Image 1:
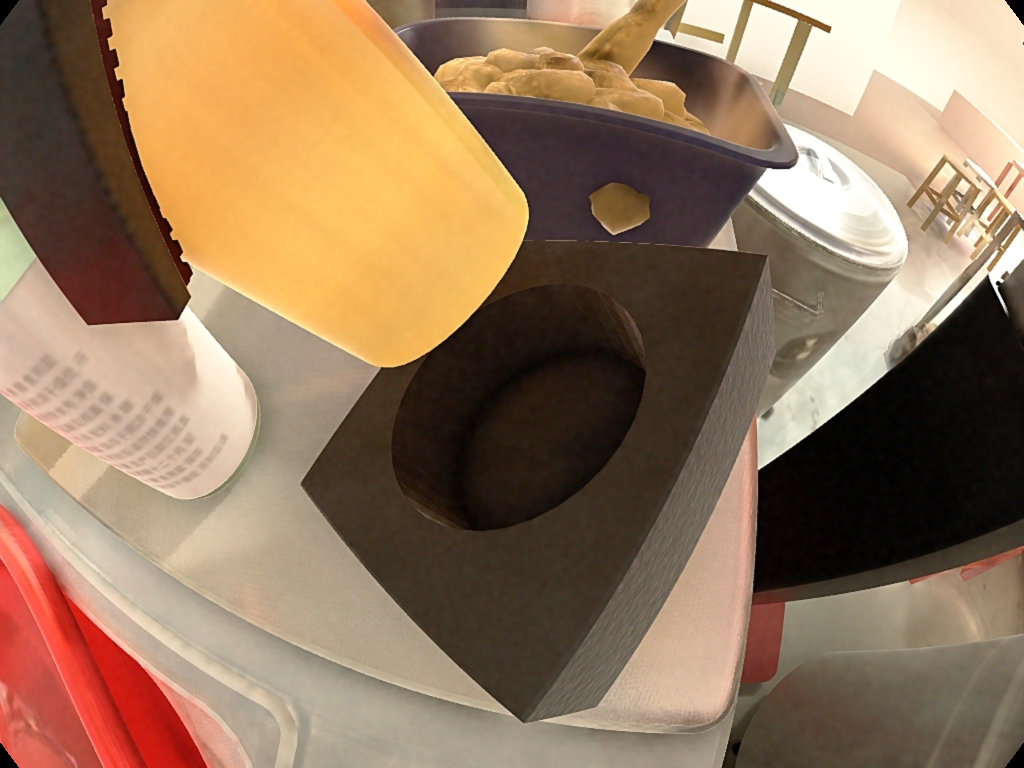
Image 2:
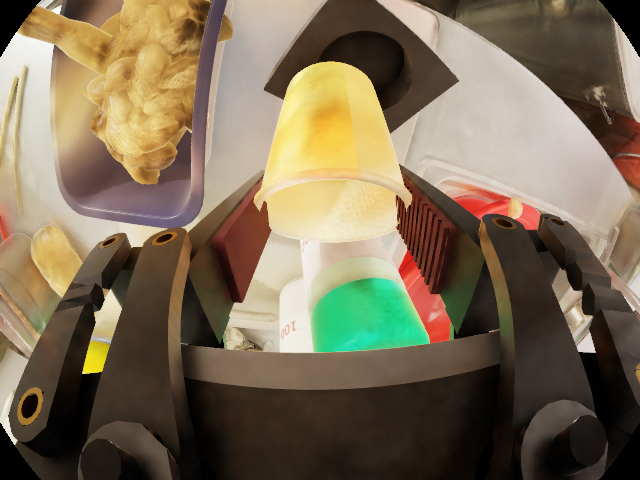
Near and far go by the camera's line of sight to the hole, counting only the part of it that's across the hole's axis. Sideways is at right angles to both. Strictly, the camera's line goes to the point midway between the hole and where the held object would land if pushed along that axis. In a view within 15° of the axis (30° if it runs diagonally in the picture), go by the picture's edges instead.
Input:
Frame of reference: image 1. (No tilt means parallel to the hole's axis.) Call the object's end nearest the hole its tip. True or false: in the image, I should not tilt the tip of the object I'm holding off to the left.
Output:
False

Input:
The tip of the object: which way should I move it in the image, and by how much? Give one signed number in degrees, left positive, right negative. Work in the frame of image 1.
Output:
9°

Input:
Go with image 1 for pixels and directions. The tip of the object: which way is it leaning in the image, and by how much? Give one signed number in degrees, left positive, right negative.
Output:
-9°

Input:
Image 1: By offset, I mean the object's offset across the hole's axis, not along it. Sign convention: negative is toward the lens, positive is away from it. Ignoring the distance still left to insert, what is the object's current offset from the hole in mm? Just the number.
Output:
19.1

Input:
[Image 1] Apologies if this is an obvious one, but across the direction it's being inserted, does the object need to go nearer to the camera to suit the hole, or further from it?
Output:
nearer

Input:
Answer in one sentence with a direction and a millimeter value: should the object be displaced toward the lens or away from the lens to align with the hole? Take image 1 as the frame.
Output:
It should be displaced 19.1 mm toward the lens.
